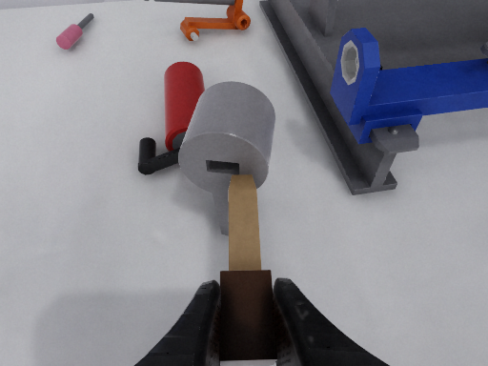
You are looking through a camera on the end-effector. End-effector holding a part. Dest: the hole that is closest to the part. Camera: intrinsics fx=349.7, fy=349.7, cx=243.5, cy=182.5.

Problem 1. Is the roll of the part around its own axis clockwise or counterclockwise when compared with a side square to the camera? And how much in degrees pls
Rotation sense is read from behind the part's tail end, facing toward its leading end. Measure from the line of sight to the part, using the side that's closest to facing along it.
2° clockwise
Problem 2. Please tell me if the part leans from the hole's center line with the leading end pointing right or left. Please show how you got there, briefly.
Leading end at [241, 175]
50 mm back along its center line: [245, 288]
If it were straight, that would be at [220, 281]
The difference has a component of 26.4 px right
At about 2.83 px/mm, that's 26.4 / 2.83 = 9.3 mm
Its tail end leans asin(9.3 / 50) = 11° that way, so its leading end points left
Answer: Left
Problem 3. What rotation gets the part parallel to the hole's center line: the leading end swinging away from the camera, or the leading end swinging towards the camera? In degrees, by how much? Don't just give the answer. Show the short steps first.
If it were straight, the part would be seen about 49° from end-on
It's seen about 54° from end-on
Its tail end leans 54 - 49 = 5° away from the camera, so its leading end points towards the camera
Answer: 5° away
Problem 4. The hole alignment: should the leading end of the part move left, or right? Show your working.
Leading end at [241, 175], hole at [222, 167]
Gap along the axis ≈ 1.3 mm
Pushed straight in, it lands at [242, 173]
Its miss has a component of 20.2 px right
Scale that way ≈ 2.27 px/mm
Offset = 20.2 / 2.27 = 8.9 mm
Answer: Left
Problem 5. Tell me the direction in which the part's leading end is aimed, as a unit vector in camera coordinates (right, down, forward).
[-0.03, -0.82, 0.57]
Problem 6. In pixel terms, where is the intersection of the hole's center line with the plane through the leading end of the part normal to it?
[222, 169]
